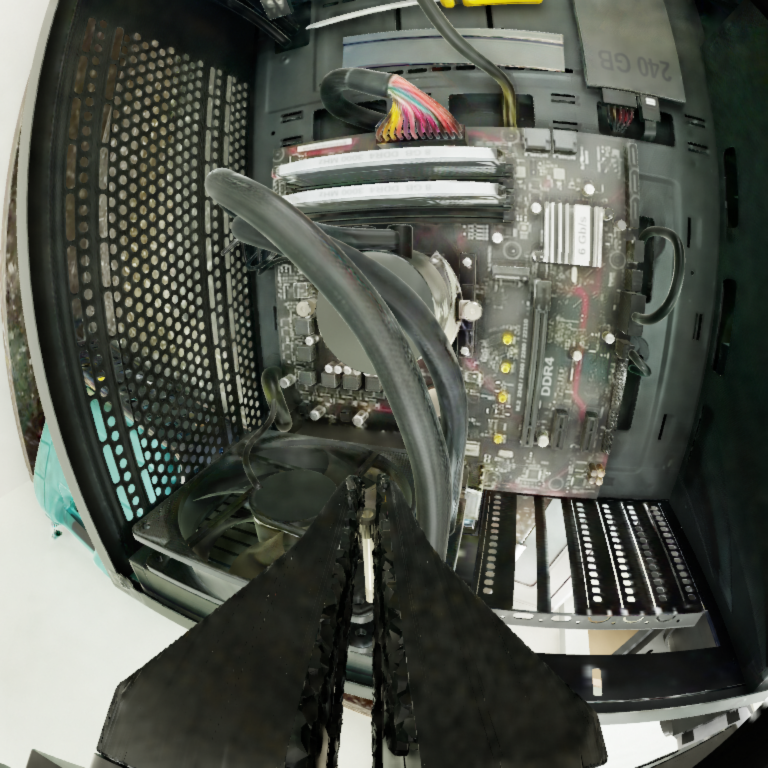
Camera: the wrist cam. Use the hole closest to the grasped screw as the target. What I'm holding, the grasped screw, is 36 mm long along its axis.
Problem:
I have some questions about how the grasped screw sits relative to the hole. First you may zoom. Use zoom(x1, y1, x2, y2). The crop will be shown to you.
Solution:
zoom(300, 530, 440, 670)
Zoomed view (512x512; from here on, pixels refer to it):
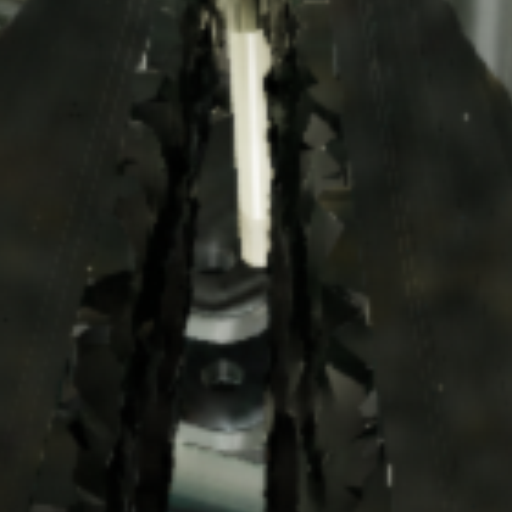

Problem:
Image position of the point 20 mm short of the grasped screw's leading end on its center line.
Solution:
(252, 98)

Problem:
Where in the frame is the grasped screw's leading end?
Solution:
(261, 255)

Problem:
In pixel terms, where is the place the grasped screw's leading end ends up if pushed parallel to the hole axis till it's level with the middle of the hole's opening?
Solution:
(264, 314)

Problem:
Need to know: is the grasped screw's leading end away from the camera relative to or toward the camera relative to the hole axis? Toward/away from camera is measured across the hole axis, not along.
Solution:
Toward

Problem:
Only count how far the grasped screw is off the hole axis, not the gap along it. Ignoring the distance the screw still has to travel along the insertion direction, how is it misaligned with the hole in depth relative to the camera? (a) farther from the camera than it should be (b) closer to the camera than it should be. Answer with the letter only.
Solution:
b

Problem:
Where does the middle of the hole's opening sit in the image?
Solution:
(212, 258)

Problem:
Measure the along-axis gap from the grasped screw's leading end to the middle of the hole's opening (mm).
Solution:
8.9

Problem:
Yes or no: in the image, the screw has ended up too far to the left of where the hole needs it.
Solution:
No

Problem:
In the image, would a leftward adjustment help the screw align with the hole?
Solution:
Yes

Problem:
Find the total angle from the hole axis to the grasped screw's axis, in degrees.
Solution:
0.3
